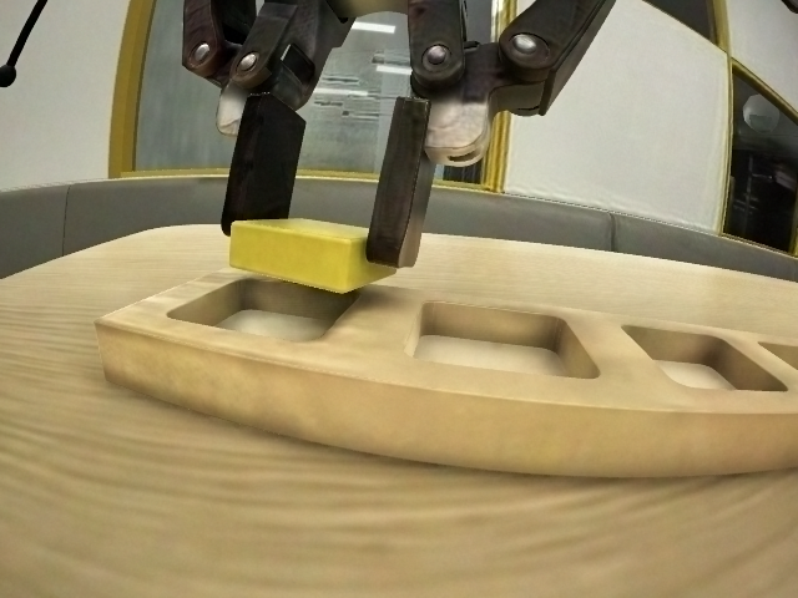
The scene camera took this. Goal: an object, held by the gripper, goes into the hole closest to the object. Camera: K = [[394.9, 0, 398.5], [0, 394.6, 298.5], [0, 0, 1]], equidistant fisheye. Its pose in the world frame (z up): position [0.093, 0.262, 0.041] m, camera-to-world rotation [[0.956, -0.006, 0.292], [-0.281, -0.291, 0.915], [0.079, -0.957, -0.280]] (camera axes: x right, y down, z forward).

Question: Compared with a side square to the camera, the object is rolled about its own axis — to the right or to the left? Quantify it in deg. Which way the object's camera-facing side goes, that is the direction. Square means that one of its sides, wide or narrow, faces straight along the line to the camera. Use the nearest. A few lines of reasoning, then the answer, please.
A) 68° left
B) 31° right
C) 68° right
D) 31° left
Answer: Across its leading end, its midline runs from (265, 260) to (374, 283)
Square to the camera, that would run from (251, 265) to (379, 276)
So it's rolled about 31° to the left
Final answer: D
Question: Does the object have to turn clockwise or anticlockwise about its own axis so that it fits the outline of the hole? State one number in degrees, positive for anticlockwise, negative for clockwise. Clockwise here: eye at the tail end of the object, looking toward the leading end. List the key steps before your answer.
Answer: Across its leading end, its midline runs from (265, 260) to (374, 283)
Matched to the hole, that would run from (259, 261) to (378, 281)
So it's rolled about 11° clockwise
Final answer: 11
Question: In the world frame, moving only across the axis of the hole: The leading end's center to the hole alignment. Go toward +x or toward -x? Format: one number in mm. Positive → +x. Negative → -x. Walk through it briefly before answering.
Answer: Move to the right ≈ -10.9 mm, along [1.00, -0.03, 0.00]
Move away from the viewer ≈ -8.2 mm, along [0.03, 1.00, 0.00]
x: -10.9 × 1.0 + -8.2 × 0.03 = -11.1 mm
Final answer: -11.1
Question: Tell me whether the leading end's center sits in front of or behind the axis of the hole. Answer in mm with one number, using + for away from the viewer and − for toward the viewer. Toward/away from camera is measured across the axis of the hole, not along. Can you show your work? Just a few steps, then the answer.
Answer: Leading end at (315, 271), hole at (269, 302)
Gap along the axis ≈ 5.5 mm
Pushed straight in, it lands at (315, 292)
Its miss has a component of 9.9 px away from the viewer
Scale that way ≈ 1.22 px/mm
Offset = 9.9 / 1.22 = 8.1 mm
Final answer: 8.1
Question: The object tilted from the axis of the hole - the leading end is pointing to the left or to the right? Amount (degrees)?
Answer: left, 4°
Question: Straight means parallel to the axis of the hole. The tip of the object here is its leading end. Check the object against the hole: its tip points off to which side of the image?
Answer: Left
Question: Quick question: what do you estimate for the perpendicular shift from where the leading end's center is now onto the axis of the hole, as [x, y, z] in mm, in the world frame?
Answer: [-11.2, -7.8, 0.0]
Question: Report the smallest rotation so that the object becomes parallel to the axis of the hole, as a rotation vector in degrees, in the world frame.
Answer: [1, -4, 0]
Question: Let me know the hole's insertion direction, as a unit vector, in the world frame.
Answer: [0.00, 0.00, -1.00]
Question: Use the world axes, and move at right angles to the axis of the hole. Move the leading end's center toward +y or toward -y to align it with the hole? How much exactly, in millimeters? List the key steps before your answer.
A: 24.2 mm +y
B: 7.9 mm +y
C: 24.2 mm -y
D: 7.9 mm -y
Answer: Move to the right ≈ -10.9 mm, along [1.00, -0.03, 0.00]
Move away from the viewer ≈ -8.2 mm, along [0.03, 1.00, 0.00]
y: -10.9 × -0.03 + -8.2 × 1.0 = -7.9 mm
Final answer: D
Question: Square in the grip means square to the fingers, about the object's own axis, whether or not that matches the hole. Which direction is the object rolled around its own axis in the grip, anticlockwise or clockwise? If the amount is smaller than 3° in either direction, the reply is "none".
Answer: clockwise
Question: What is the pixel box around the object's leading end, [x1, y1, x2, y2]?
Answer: [226, 255, 397, 295]
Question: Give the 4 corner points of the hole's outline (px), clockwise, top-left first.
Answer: (158, 315), (243, 277), (364, 291), (313, 344)
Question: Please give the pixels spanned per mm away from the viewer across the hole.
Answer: 1.4
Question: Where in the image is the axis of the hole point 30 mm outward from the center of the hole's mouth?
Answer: (272, 166)
